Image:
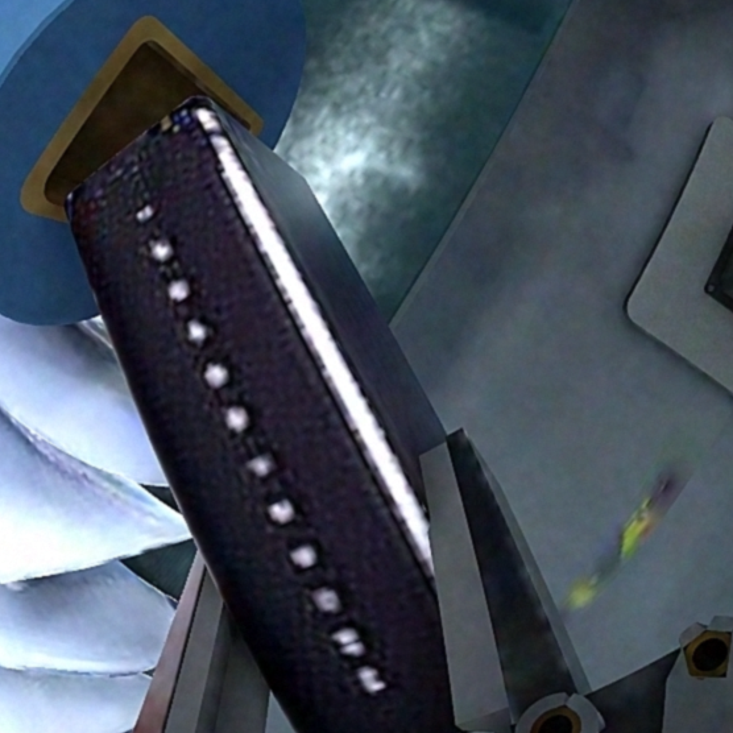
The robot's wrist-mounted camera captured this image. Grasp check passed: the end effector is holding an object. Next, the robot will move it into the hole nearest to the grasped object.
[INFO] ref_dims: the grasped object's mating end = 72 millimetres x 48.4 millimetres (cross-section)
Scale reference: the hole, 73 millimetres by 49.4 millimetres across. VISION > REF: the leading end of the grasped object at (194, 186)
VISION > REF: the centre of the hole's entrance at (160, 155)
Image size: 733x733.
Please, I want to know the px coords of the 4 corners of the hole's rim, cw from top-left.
(148, 34), (253, 127), (171, 239), (34, 198)
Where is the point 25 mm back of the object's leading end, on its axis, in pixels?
(228, 258)
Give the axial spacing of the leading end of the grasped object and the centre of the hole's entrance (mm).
14
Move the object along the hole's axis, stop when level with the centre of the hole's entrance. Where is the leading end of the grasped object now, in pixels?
(163, 161)
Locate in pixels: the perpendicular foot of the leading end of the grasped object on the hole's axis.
(192, 181)
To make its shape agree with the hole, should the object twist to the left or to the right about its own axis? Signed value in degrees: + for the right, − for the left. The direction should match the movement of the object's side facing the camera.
+1.1
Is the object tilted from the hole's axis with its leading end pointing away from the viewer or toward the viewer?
away
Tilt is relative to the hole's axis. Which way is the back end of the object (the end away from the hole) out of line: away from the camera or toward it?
Toward it
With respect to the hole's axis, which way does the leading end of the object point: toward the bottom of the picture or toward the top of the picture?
up
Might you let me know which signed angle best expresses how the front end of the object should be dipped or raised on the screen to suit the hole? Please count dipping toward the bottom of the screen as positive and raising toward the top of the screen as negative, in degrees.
+22.0°
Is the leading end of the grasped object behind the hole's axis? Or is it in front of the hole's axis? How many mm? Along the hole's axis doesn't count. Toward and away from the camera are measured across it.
3 mm behind
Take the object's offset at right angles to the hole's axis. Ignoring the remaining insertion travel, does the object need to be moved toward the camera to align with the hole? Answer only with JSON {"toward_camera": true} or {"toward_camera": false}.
{"toward_camera": true}
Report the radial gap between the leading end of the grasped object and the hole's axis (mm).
3
